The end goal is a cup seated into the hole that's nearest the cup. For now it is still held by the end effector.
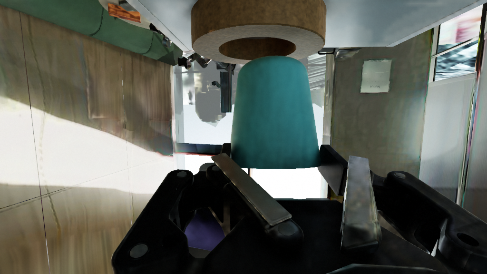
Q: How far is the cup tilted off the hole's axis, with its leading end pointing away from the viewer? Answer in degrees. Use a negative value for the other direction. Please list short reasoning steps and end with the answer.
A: If it were straight, the cup would be seen about 78° from end-on
It's seen about 69° from end-on
Its rear end leans 78 - 69 = 9° toward the viewer, so its leading end points away from the viewer
So: 9
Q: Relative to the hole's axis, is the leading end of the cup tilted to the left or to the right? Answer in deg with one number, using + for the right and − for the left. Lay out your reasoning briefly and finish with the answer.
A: Leading end at (271, 66)
50 mm back along its center line: (272, 123)
If it were straight, that would be at (270, 124)
The difference has a component of 1.3 px to the right
At about 1.16 px/mm, that's 1.3 / 1.16 = 1.1 mm
Its rear end leans asin(1.1 / 50) = 1° that way, so its leading end points to the left
So: -1
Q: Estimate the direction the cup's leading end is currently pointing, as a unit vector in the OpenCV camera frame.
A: [-0.01, -1.00, 0.05]
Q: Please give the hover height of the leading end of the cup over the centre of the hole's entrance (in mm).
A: 14.3 mm
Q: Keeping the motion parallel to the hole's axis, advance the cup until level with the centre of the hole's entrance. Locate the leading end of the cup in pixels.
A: (271, 48)
